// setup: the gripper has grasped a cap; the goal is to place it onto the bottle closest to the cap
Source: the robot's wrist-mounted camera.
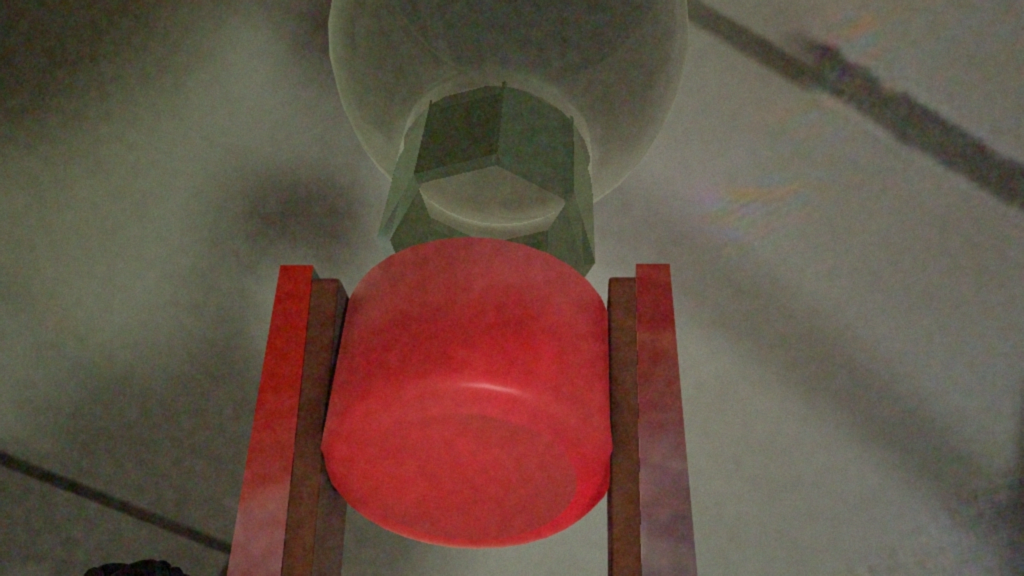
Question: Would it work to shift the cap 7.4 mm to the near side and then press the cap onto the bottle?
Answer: Not yet. Swing the cap's back end 12 deg to the near side, pivoting on its leading end. Then make that move, and push it straight on.
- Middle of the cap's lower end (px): (479, 320)
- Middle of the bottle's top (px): (486, 250)
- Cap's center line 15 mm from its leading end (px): (471, 420)
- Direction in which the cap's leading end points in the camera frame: [0.04, -0.72, 0.69]
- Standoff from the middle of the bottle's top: 4.2 mm
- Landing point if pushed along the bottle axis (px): (481, 300)
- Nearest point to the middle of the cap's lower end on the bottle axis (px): (484, 269)
